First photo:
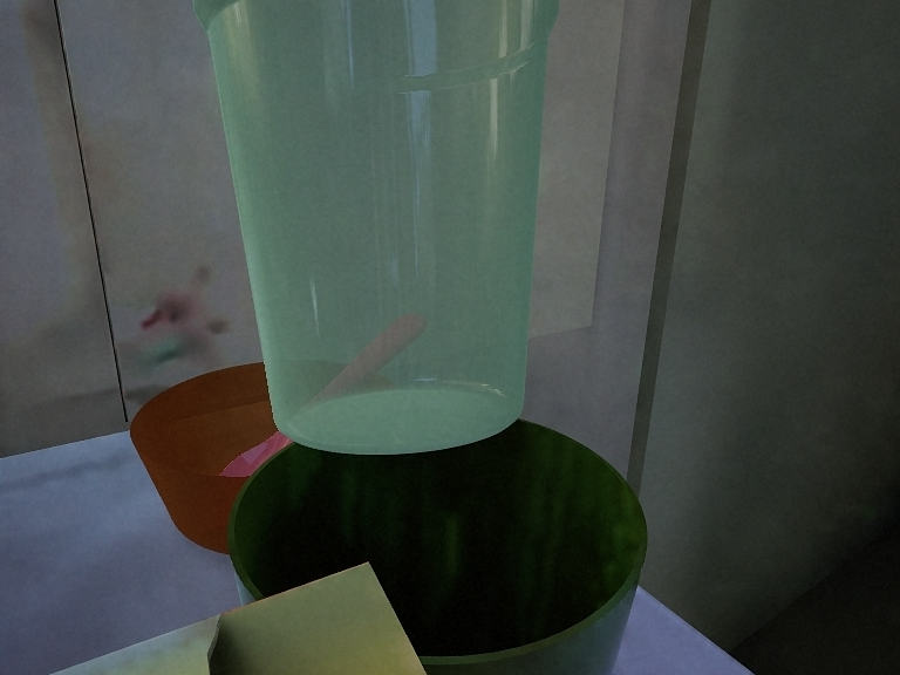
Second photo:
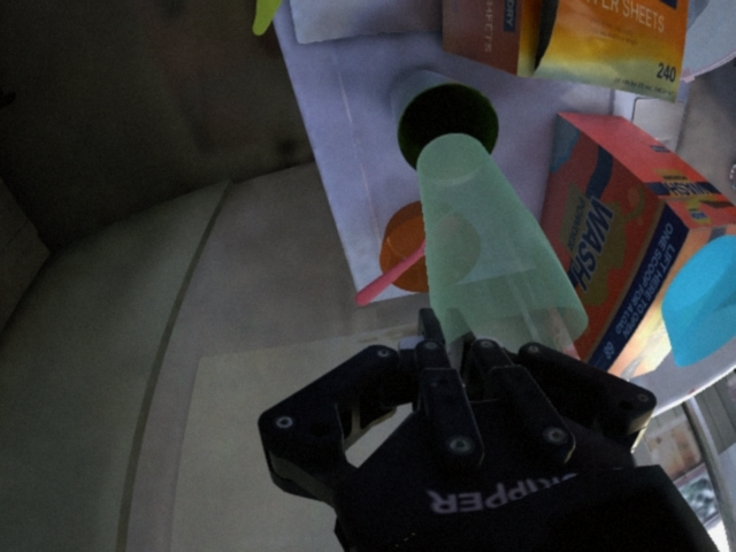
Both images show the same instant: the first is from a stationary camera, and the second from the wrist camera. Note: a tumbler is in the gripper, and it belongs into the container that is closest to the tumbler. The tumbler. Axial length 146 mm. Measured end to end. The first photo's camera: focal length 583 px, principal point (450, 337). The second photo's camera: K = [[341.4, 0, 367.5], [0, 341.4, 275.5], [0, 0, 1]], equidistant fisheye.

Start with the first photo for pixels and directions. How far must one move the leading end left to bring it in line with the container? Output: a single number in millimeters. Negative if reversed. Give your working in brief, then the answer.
Leading end at (401, 415), container at (439, 495)
Gap along the axis ≈ 8.1 mm
Pushed straight in, it lands at (401, 448)
Its miss has a component of 37.8 px left
Scale that way ≈ 4.79 px/mm
Offset = 37.8 / 4.79 = 7.9 mm
Final answer: -7.9
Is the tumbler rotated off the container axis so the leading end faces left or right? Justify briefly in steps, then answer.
Leading end at (401, 415)
50 mm back along its center line: (389, 181)
If it were straight, that would be at (400, 180)
The difference has a component of 12.3 px left
At about 5.04 px/mm, that's 12.3 / 5.04 = 2.4 mm
Its back end leans asin(2.4 / 50) = 3° that way, so its leading end points right
Final answer: right
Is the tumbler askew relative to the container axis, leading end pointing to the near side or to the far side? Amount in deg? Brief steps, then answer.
If it were straight, the tumbler would be seen about 64° from end-on
It's seen about 74° from end-on
Its back end leans 74 - 64 = 10° to the far side, so its leading end points to the near side
Final answer: near side, 10 degrees
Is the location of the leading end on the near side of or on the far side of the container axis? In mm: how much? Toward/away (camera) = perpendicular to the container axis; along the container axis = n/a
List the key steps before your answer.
The first photo: leading end at (401, 415), container at (439, 495)
The second photo: leading end at (451, 162), container at (450, 133)
Let g be the gap along the axis, d the offset away from the first photo's camera, and s the offset to the right in the first photo
s ≈ -7.9 mm
In the first photo it looks 16.7 mm out along the axis: 0.83 g + 0.55 d + 0.02 s = 16.7
In the second photo it looks -12.4 mm across the axis (right is positive): -0.88 d - 0.48 s = -12.4
Solving: g = 8.1 mm, d = 18.4 mm
Final answer: far side, 18.4 mm
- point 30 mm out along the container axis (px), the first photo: (441, 350)
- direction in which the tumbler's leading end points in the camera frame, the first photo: [0.03, 0.99, 0.15]
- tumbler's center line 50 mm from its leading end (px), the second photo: (469, 208)
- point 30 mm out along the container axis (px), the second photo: (462, 149)
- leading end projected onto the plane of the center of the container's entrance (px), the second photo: (448, 157)
